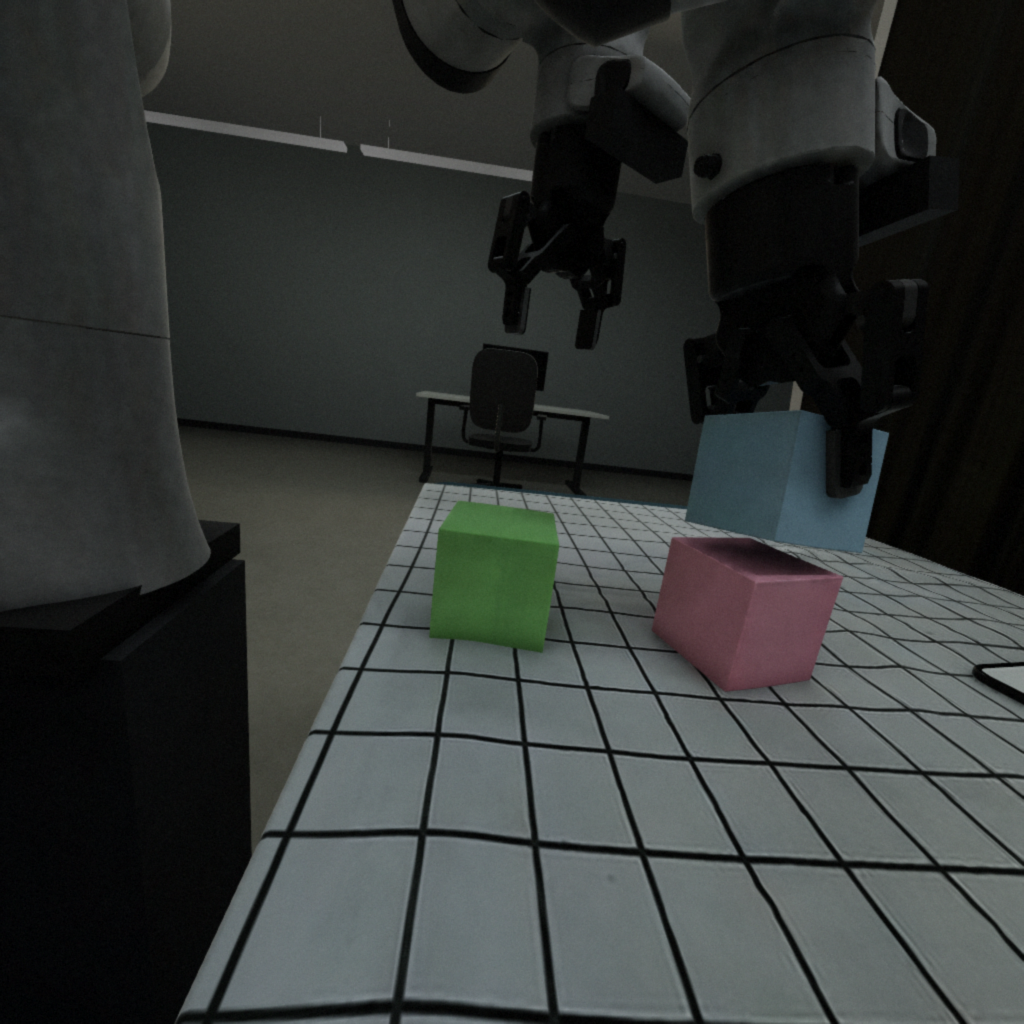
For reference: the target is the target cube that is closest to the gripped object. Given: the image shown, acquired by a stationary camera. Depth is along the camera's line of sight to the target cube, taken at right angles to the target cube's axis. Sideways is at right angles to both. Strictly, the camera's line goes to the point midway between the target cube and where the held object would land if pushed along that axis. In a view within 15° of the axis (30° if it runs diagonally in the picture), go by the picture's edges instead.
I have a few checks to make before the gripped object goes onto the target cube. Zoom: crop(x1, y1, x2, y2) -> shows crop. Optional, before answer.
crop(644, 260, 1024, 640)
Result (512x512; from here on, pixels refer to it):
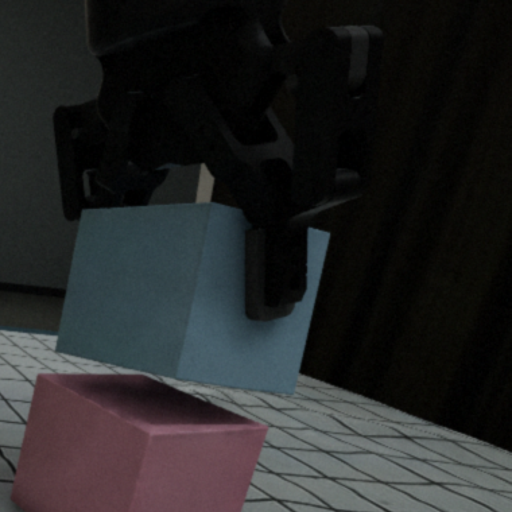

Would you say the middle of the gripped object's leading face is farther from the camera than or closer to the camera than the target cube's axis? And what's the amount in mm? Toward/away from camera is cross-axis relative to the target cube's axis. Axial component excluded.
Hard to tell from this view: somewhere between 3.0 mm farther and 14.0 mm farther. A closer look or another angle would help.

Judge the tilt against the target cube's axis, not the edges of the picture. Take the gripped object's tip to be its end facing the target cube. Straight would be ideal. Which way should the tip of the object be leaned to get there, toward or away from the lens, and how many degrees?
Away from the lens, 8.9°

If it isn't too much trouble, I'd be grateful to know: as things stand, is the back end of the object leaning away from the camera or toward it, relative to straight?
Away

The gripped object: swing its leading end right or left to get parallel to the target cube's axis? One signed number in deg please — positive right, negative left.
-3.1

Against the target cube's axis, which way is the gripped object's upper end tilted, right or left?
Left
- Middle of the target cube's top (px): (146, 398)
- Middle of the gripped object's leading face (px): (166, 373)
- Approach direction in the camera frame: [-0.12, 0.96, 0.25]
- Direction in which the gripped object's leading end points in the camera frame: [-0.15, 0.98, 0.09]
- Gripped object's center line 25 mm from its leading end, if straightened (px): (180, 321)
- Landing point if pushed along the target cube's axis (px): (159, 399)
